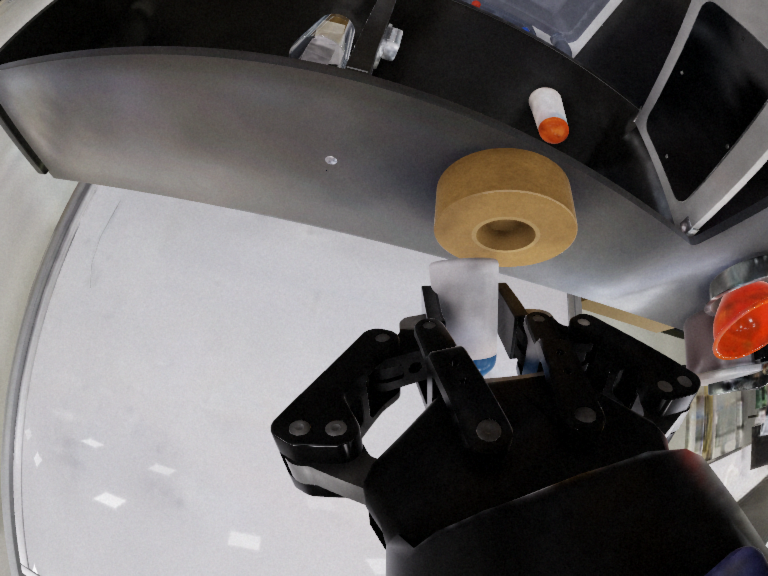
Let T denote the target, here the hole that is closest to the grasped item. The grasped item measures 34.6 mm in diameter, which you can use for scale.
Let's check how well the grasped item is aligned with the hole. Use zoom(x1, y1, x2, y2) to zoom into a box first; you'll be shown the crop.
zoom(350, 110, 680, 440)
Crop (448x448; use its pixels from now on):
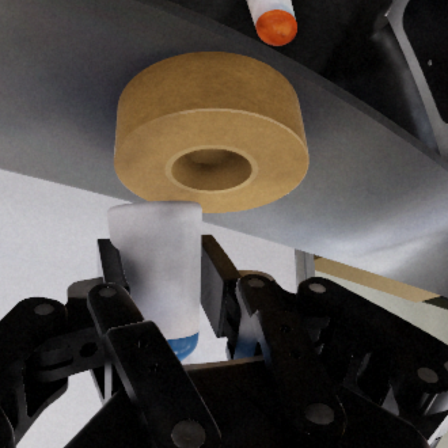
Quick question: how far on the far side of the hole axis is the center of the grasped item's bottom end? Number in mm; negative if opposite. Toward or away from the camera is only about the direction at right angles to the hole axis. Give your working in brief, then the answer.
Leading end at [153, 204], hole at [211, 171]
Gap along the axis ≈ 28.4 mm
Pushed straight in, it lands at [155, 139]
Its miss has a component of 31.2 px toward the camera
Scale that way ≈ 1.31 px/mm
Offset = 31.2 / 1.31 = 23.8 mm
Final answer: -23.8
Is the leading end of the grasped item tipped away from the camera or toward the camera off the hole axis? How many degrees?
Toward, 22°
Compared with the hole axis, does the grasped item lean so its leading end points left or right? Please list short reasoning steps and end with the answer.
Leading end at [153, 204]
30 mm back along its center line: [158, 288]
If it were straight, that would be at [149, 285]
The difference has a component of 7.0 px right
At about 2.84 px/mm, that's 7.0 / 2.84 = 2.5 mm
Its rear end leans asin(2.5 / 30) = 5° that way, so its leading end points left
Final answer: Left
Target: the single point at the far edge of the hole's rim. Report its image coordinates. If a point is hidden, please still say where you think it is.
[209, 190]
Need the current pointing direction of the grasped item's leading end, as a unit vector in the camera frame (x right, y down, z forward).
[-0.05, -1.00, 0.01]
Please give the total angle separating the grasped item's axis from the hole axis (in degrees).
22°
